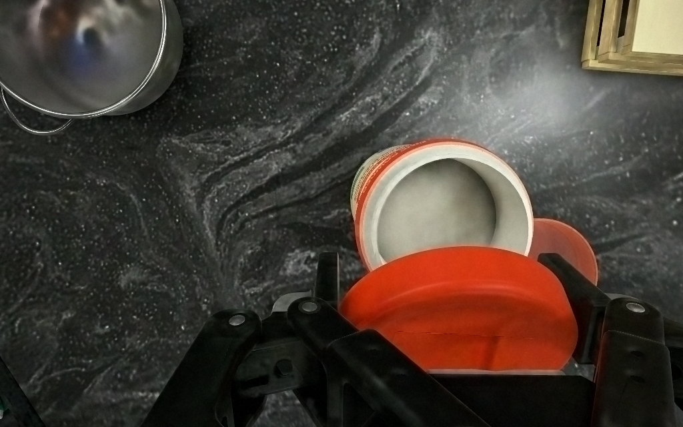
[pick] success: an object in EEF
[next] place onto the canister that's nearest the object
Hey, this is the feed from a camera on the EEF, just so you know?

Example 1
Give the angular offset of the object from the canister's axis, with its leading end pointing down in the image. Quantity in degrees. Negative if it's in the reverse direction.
-35
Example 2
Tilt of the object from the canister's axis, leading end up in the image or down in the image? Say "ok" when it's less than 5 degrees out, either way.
Up
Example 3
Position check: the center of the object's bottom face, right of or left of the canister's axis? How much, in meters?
0.010 m left
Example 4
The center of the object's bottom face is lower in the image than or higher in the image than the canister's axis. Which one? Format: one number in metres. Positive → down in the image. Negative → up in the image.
0.023
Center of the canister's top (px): (452, 234)
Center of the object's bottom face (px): (447, 321)
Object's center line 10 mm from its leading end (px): (452, 348)
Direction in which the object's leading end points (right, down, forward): [0.01, -0.68, 0.74]
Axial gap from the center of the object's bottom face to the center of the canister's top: 0.032 m
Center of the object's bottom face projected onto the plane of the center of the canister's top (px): (427, 291)
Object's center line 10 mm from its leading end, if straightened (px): (455, 333)
